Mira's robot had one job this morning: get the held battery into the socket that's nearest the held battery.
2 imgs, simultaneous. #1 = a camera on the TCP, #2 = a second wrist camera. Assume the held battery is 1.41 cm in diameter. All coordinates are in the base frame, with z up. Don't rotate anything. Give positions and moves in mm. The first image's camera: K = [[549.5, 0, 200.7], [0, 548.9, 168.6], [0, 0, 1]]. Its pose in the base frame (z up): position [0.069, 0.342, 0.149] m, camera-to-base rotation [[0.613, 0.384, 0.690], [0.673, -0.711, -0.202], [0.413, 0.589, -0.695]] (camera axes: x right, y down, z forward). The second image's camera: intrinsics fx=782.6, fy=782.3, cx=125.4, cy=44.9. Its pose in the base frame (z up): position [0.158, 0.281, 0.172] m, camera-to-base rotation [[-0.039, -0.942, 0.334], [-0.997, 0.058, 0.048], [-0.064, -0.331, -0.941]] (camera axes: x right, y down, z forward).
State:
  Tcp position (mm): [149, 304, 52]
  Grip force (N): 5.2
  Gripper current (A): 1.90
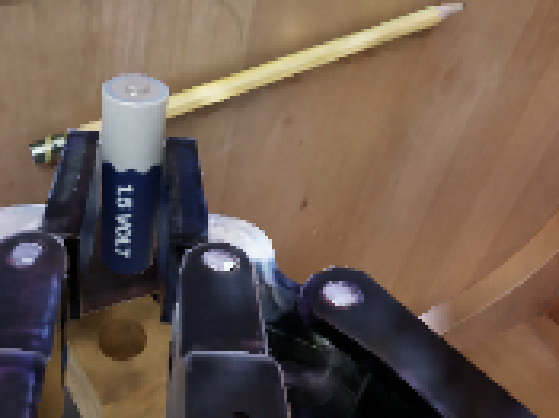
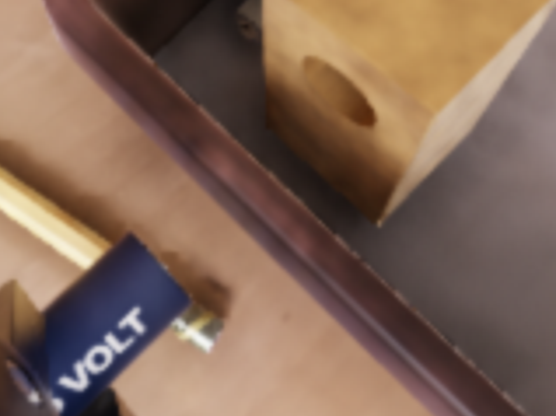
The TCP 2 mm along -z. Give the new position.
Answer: [149, 304, 50]
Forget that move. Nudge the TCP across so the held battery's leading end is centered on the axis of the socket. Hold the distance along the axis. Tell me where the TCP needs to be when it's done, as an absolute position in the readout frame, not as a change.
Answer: [149, 304, 50]
